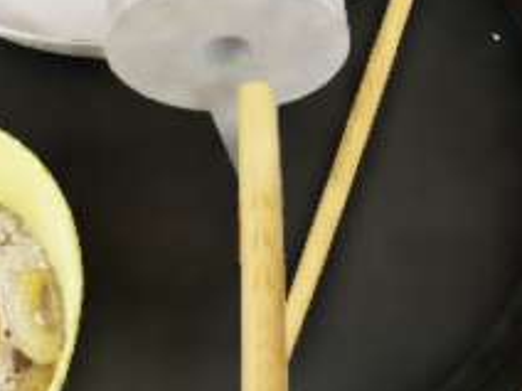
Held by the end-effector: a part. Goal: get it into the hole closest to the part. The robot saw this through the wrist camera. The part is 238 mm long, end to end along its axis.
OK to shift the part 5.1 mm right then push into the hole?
Not yet. That move goes the wrong way. Swing the part's tail end 6° away from the camera, pivoting on its leading end. Shift the part 5.1 mm left. Then push it straight in.
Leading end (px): (255, 89)
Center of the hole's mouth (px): (227, 51)
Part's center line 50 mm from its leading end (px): (263, 314)
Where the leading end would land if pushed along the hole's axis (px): (252, 50)
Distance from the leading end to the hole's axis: 5.1 mm
